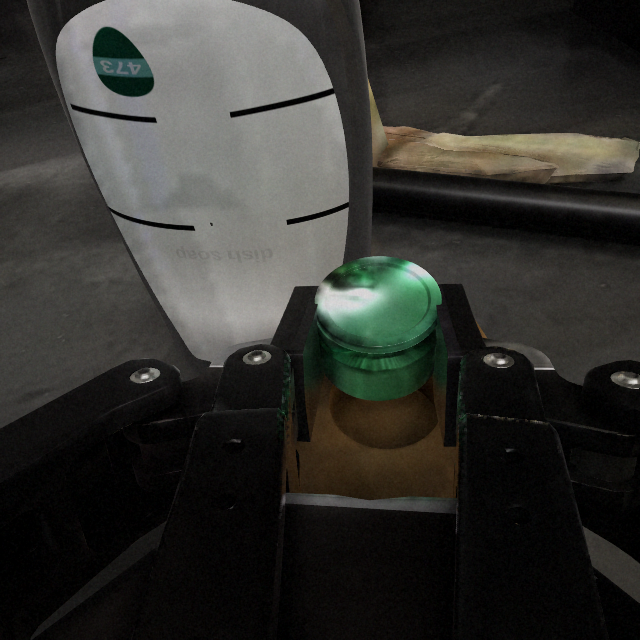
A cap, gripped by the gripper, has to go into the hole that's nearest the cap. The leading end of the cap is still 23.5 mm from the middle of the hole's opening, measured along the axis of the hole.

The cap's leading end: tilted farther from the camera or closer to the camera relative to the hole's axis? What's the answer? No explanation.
farther
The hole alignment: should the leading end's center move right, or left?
right
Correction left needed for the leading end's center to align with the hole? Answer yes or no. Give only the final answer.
no
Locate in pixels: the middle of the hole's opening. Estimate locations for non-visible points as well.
(385, 399)
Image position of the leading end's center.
(378, 351)
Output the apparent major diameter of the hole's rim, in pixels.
114
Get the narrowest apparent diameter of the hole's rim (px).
92
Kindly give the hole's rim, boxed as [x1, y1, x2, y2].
[329, 356, 442, 449]
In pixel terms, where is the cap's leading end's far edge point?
(377, 308)
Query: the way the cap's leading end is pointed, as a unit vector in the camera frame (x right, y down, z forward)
[0.10, 0.67, 0.74]
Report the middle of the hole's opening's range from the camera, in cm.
15.7 cm
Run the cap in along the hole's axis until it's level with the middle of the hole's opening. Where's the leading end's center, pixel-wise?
(379, 405)
